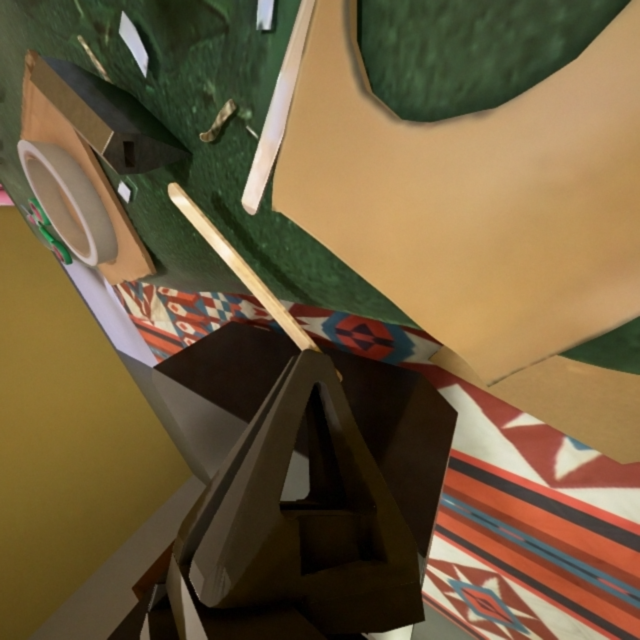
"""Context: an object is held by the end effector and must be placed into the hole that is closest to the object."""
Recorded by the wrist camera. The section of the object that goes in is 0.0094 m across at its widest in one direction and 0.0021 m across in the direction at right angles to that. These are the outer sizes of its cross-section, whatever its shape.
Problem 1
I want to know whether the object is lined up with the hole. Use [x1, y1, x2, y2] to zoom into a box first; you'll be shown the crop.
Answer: [110, 100, 240, 230]
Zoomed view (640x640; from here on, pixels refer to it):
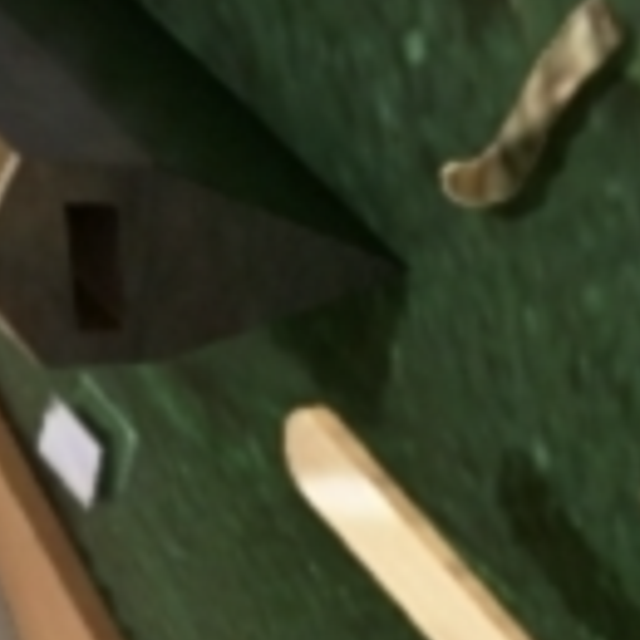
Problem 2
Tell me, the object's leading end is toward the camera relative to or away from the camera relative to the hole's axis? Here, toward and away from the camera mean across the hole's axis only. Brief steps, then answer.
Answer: Leading end at [296, 428], hole at [97, 270]
Gap along the axis ≈ 20.0 mm
Pushed straight in, it lands at [157, 287]
Its miss has a component of 52.4 px away from the camera
Scale that way ≈ 11.36 px/mm
Offset = 52.4 / 11.36 = 4.6 mm
So: away
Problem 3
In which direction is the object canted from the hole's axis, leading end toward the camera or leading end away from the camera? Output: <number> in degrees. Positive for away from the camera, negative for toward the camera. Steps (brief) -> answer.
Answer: If it were straight, the object would be seen about 47° from end-on
It's seen about 56° from end-on
Its rear end leans 56 - 47 = 9° away from the camera, so its leading end points toward the camera
So: -9
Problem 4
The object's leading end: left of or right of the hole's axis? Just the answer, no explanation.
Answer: right
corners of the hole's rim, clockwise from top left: [63, 202], [118, 204], [126, 331], [76, 332]
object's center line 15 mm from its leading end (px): [405, 555]
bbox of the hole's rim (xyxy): [63, 202, 126, 332]
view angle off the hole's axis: 41°
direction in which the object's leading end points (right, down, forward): [-0.64, -0.76, -0.07]
